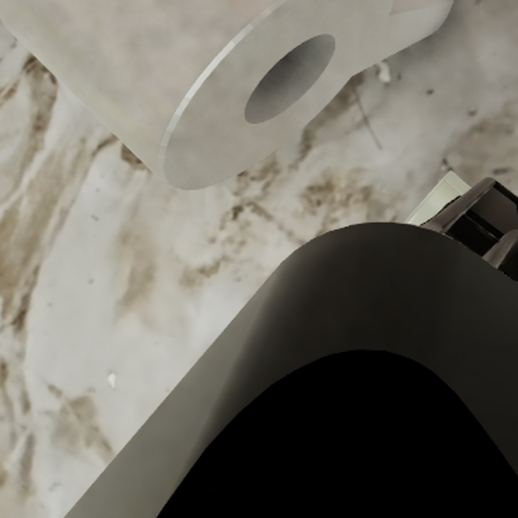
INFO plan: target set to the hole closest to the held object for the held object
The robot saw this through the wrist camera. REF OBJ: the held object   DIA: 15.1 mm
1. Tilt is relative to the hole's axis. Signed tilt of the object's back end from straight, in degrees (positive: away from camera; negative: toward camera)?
+8°

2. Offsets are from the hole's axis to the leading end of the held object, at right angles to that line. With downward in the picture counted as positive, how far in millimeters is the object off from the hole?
+2 mm
